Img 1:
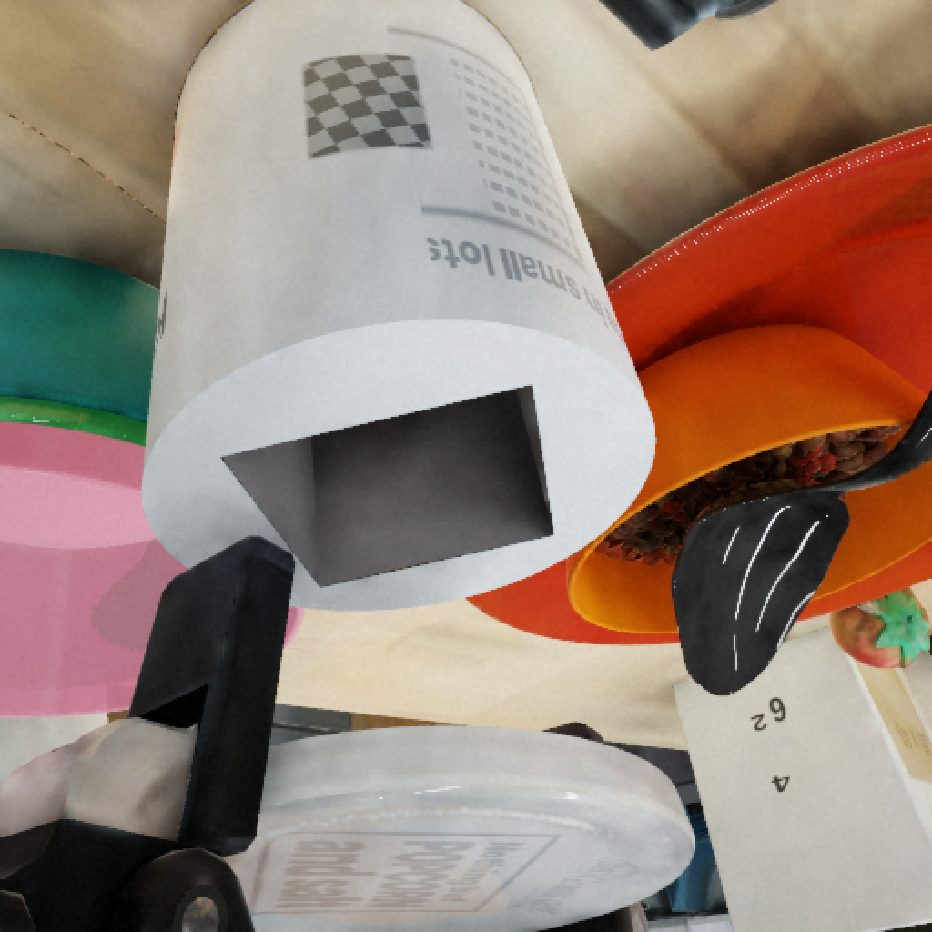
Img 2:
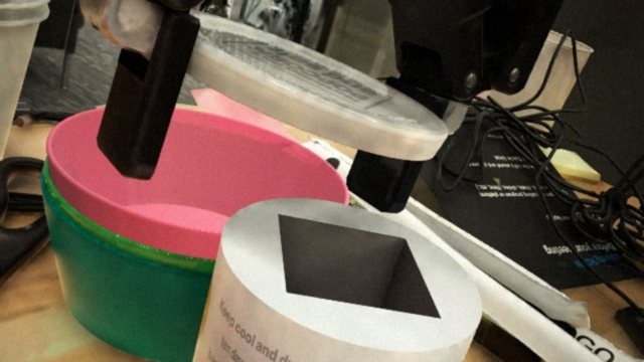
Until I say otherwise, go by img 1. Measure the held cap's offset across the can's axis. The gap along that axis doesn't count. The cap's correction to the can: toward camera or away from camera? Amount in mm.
Toward camera, 27.0 mm.
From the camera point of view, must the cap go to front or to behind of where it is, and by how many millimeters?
To front, 27.0 mm
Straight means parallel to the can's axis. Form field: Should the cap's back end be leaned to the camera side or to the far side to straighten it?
The back end should be leaned 7° to the far side.
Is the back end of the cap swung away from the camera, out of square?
No
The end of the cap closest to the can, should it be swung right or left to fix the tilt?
It should be swung left.
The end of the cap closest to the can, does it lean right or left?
It leans right.
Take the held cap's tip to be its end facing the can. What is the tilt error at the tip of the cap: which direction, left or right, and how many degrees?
Right, 5°
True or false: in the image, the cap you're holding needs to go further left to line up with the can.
False
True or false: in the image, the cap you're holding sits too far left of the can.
True
